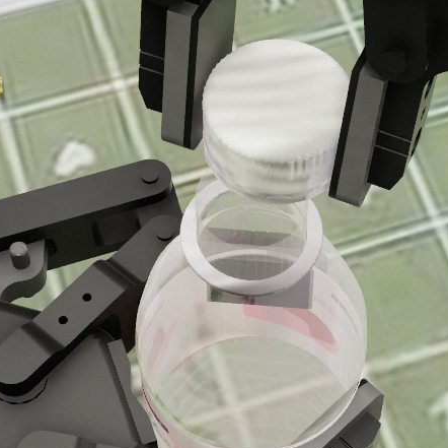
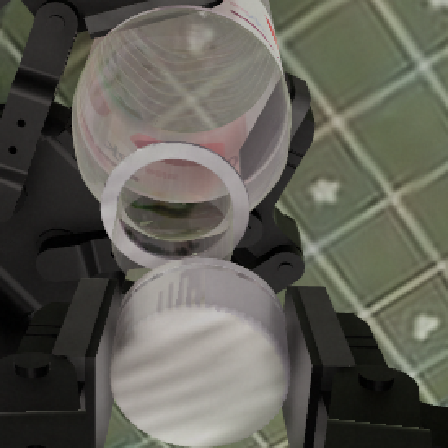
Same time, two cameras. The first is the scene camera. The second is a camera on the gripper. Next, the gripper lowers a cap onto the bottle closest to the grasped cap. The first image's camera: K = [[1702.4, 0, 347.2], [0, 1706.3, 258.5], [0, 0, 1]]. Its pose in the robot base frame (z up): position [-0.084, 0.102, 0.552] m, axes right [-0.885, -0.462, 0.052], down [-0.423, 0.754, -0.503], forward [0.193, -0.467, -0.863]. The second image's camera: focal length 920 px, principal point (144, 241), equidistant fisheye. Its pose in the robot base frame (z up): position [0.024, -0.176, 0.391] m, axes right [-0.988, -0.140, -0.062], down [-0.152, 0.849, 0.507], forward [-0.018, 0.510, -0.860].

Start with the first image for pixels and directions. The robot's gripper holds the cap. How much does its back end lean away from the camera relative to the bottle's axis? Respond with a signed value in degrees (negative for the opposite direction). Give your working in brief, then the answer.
Leading end at (277, 142)
10 mm back along its center line: (278, 114)
If it were straight, that would be at (278, 115)
The difference has a component of 0.7 px away from the camera
At about 4.0 px/mm, that's 0.7 / 4.0 = 0.2 mm
Its back end leans asin(0.2 / 10) = 1° that way, so its leading end points toward the camera
=> 1

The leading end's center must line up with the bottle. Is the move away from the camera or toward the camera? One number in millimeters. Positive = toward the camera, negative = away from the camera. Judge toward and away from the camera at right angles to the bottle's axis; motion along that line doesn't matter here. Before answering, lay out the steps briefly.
The first image: leading end at (277, 142), bottle at (251, 231)
The second image: leading end at (201, 330), bottle at (175, 211)
Let g be the gap along the axis, d the offset away from the first image's camera, and s the offset to the right in the first image
s ≈ 5.4 mm
In the first image it looks 18.8 mm out along the axis: 0.52 g + 0.86 d - 0.01 s = 18.8
In the second image it looks 21.5 mm out along the axis: 0.48 g - 0.81 d - 0.34 s = 21.5
Solving: g = 42.4 mm, d = -3.7 mm
=> -3.7
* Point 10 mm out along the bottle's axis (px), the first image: (252, 208)
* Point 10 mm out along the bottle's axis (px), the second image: (173, 233)
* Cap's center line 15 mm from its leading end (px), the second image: (199, 380)
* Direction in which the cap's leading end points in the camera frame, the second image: [0.07, -0.49, 0.87]
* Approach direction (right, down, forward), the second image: [0.06, -0.51, 0.86]
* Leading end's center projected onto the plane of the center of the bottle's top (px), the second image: (203, 218)
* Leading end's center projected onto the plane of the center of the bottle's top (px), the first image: (274, 245)
